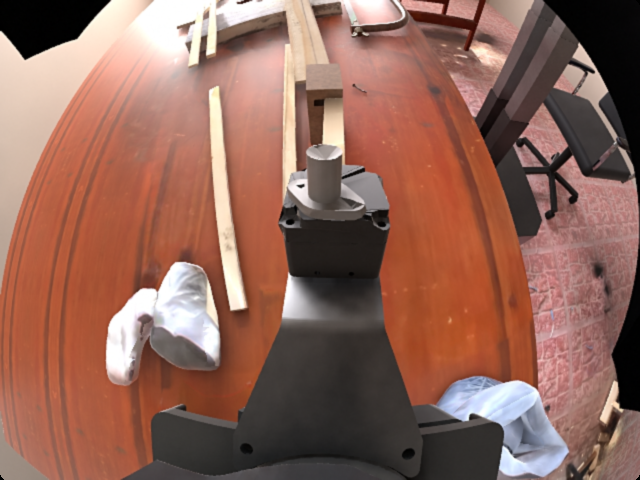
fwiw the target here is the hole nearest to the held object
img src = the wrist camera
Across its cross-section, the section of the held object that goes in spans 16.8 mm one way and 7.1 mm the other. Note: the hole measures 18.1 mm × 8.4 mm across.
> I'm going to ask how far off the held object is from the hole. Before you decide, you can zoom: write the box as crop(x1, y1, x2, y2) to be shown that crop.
crop(290, 60, 390, 160)
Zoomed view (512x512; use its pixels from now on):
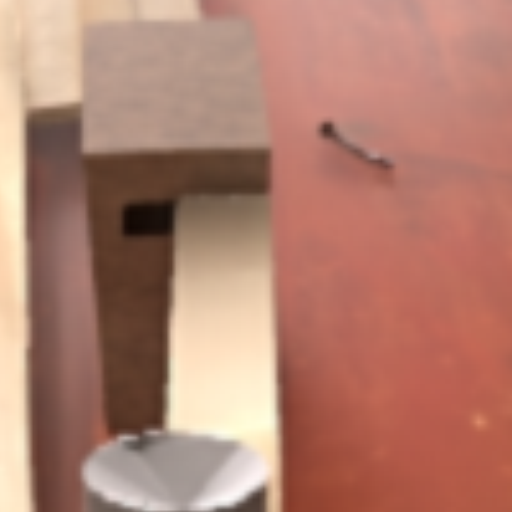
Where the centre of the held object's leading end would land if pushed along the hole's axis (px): [223, 204]
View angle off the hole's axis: 41.0 degrees
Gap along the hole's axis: 0.3 mm
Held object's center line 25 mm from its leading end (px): [223, 301]
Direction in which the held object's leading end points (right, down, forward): [0.03, -0.94, 0.34]
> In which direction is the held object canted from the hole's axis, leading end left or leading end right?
Right
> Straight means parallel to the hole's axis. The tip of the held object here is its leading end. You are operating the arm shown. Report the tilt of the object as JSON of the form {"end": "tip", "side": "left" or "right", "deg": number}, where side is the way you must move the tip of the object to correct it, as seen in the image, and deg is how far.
{"end": "tip", "side": "left", "deg": 3.5}
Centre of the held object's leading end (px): [224, 205]
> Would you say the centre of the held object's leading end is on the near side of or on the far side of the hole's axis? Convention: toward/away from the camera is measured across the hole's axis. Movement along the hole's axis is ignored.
Near side
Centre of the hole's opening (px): [173, 218]
